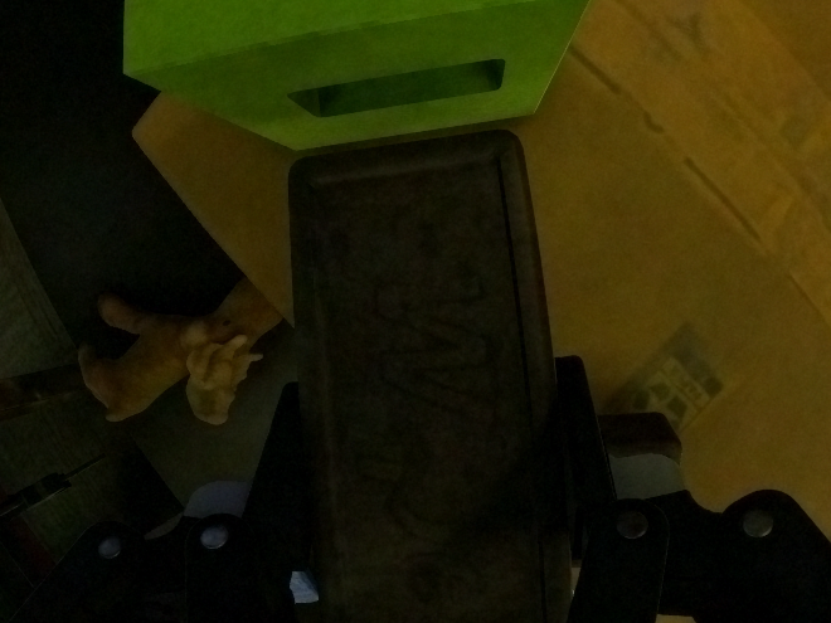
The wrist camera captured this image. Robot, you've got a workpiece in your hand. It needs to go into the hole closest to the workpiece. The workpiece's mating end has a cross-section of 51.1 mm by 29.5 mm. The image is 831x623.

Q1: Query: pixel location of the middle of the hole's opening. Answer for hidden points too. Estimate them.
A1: [401, 91]
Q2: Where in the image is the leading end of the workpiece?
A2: [409, 159]
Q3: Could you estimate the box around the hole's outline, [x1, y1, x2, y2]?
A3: [282, 57, 506, 118]
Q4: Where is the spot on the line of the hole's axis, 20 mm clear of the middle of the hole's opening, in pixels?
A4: [411, 167]
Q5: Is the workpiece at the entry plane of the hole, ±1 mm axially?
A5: no
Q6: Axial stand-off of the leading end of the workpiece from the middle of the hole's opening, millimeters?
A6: 19.3 mm
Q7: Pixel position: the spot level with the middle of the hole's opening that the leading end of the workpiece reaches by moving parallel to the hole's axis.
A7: [398, 79]
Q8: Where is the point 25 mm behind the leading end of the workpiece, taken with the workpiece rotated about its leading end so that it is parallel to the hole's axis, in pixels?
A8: [423, 267]
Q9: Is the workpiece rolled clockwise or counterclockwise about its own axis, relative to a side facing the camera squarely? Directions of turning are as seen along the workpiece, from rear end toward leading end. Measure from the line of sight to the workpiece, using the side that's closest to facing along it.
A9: counterclockwise
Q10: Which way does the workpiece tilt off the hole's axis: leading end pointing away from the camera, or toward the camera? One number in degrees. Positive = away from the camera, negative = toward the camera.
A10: 10.9
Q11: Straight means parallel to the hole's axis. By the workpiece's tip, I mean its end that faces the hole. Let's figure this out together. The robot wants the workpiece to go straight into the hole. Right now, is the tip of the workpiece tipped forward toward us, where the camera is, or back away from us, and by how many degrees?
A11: Back away from us, 10.9 degrees.
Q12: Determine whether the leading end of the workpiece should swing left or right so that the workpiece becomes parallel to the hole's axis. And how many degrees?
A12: 1.6 degrees left
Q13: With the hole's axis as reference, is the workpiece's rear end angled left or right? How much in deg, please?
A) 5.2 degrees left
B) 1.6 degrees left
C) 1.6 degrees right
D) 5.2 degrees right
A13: B
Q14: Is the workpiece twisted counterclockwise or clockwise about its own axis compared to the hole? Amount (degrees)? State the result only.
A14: 0.1 degrees counterclockwise
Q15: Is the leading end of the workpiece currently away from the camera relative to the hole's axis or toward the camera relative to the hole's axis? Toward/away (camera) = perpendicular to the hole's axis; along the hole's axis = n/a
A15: toward
